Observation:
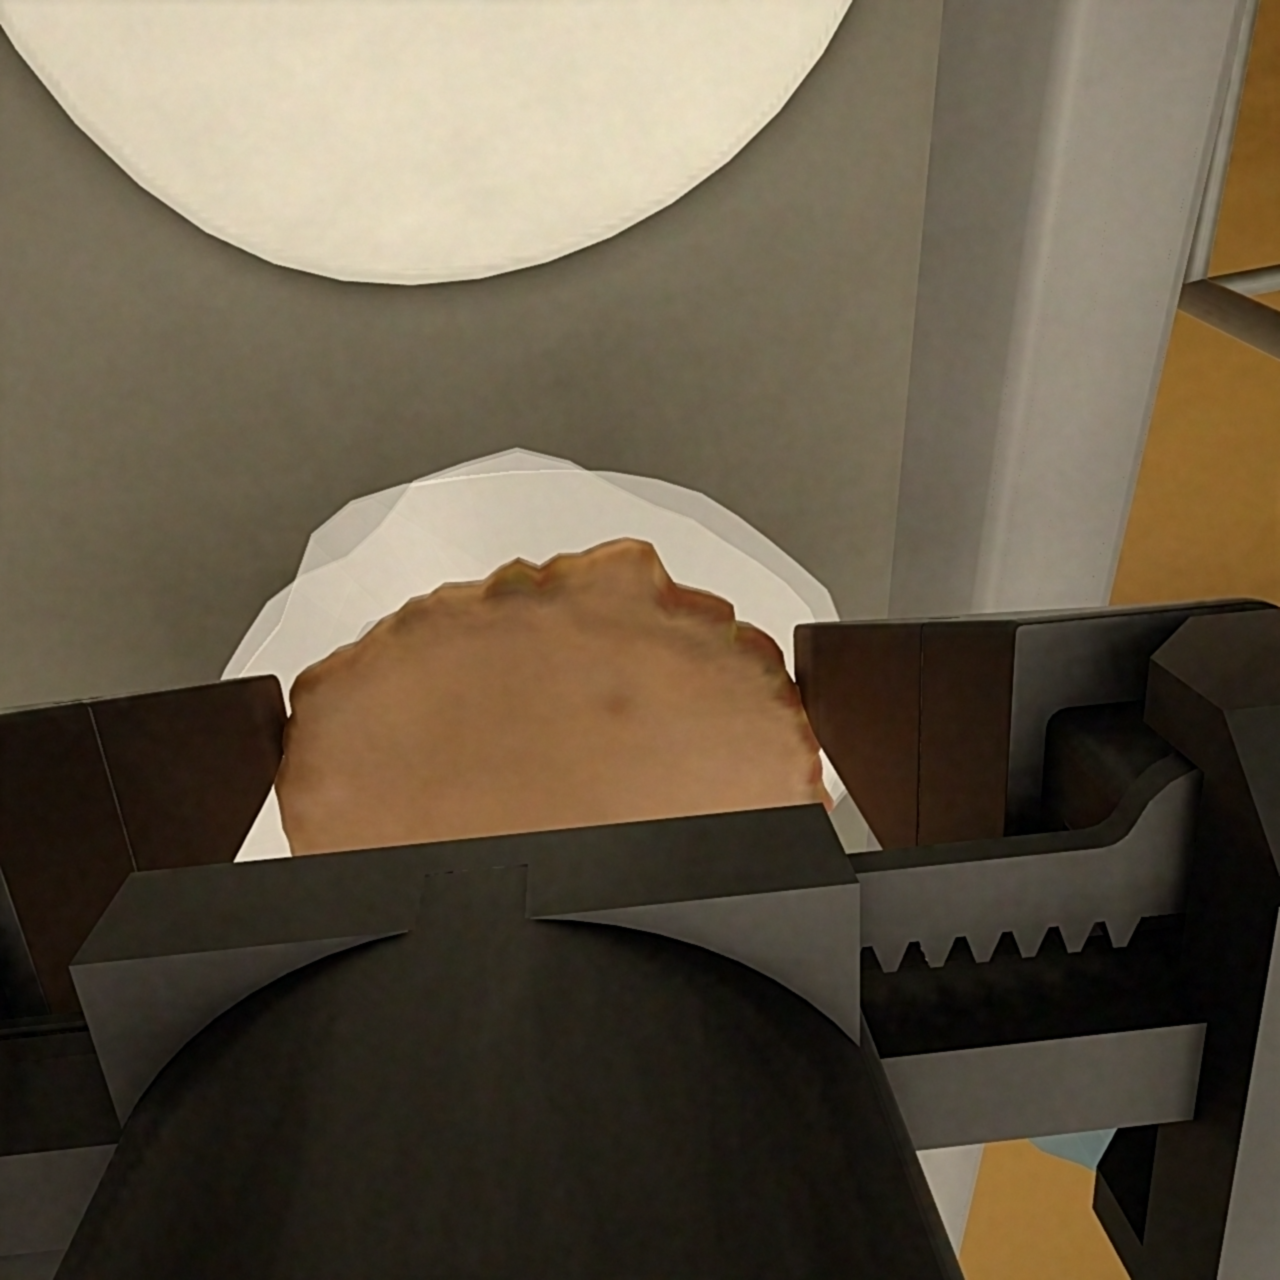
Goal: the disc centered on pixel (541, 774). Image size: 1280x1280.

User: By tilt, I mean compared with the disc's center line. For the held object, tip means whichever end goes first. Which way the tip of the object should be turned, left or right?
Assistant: It should be turned to the left.
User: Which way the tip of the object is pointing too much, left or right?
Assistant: It points too much to the right.
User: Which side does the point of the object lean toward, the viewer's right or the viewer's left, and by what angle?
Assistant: The viewer's right, 6°
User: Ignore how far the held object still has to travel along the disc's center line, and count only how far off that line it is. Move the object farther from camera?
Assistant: Yes
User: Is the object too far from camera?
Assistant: No
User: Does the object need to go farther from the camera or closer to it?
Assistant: Farther from the camera, by 17 mm.
